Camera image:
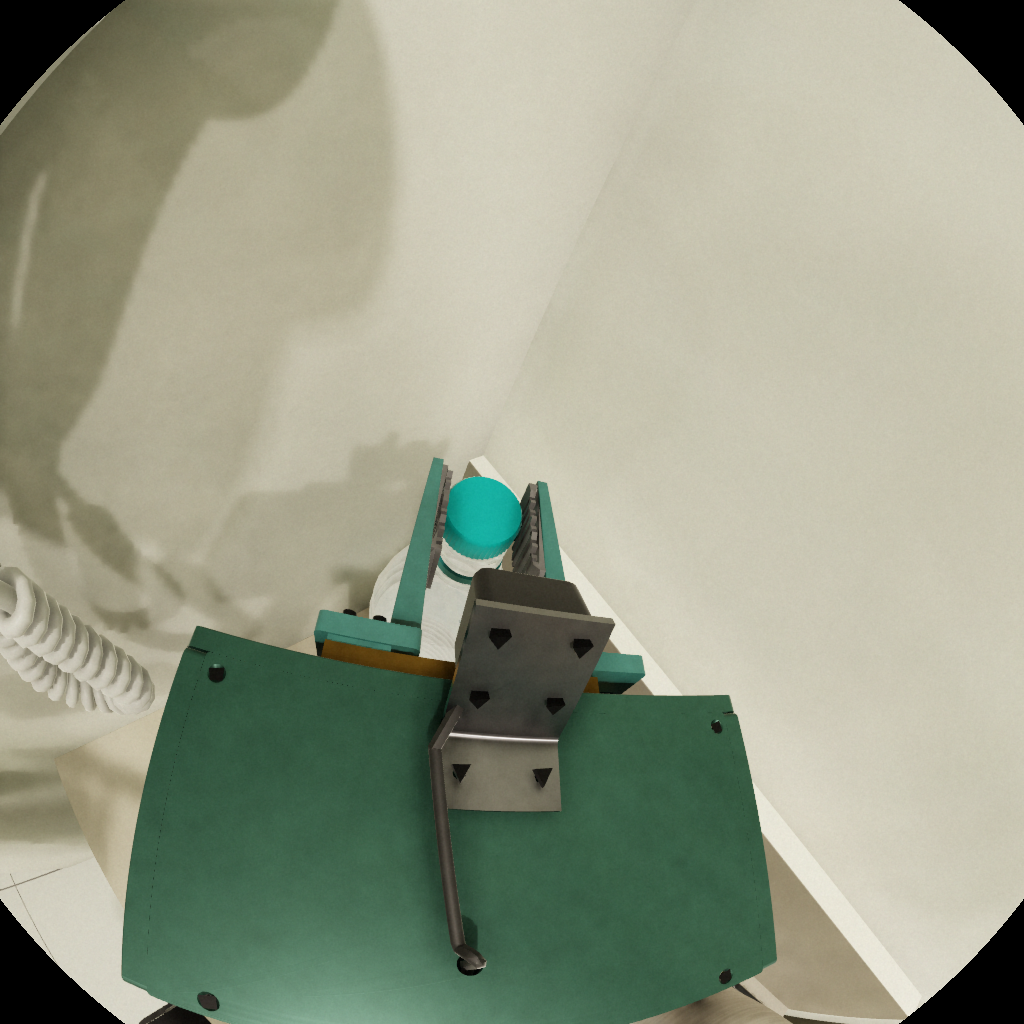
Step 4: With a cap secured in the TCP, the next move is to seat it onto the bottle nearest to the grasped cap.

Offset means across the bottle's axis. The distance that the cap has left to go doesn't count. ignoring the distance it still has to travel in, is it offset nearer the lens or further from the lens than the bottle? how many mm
further from the lens, 2.6 mm
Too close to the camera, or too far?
Too far.
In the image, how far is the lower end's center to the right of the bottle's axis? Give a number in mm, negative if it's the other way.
-1.5
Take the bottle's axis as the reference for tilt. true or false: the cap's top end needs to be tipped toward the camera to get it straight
false
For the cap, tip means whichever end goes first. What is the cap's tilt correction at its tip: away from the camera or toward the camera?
The tip needs 8° toward the camera.
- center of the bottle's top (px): (476, 534)
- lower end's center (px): (477, 523)
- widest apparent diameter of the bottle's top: 69 px
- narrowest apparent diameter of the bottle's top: 55 px
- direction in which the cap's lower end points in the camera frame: [-0.29, 0.48, 0.83]
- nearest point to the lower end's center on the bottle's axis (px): (478, 529)
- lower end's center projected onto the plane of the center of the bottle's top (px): (475, 528)
